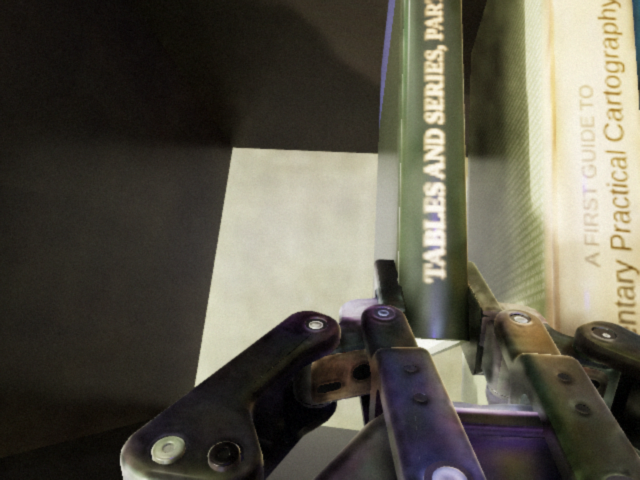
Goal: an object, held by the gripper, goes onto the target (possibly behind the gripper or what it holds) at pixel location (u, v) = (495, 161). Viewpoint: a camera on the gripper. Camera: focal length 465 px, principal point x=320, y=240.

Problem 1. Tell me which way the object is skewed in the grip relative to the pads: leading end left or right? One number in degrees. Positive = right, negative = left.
88
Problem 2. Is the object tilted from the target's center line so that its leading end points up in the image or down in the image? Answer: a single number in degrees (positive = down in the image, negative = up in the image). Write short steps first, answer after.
Leading end at x=425, y=141
20 mm back along its center line: x=388, y=140
If it were straight, that would be at x=388, y=140
The difference has a component of 0.1 px down in the image
At about 1.86 px/mm, that's 0.1 / 1.86 = 0.1 mm
Its rear end leans asin(0.1 / 20) = 0° that way
Final answer: 0
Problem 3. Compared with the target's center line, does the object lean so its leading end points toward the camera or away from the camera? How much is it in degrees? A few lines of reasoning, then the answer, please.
If it were straight, the object would be seen about 87° from end-on
It's seen about 82° from end-on
Its rear end leans 87 - 82 = 5° toward the camera, so its leading end points away from the camera
Final answer: Away, 5°
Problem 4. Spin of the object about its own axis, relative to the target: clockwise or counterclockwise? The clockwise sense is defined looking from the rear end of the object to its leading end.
Counterclockwise
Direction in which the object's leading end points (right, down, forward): [1.00, 0.05, -0.07]
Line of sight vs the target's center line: 79°
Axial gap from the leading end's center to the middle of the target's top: 34.4 mm
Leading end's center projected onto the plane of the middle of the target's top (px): x=490, y=144
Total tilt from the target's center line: 4°
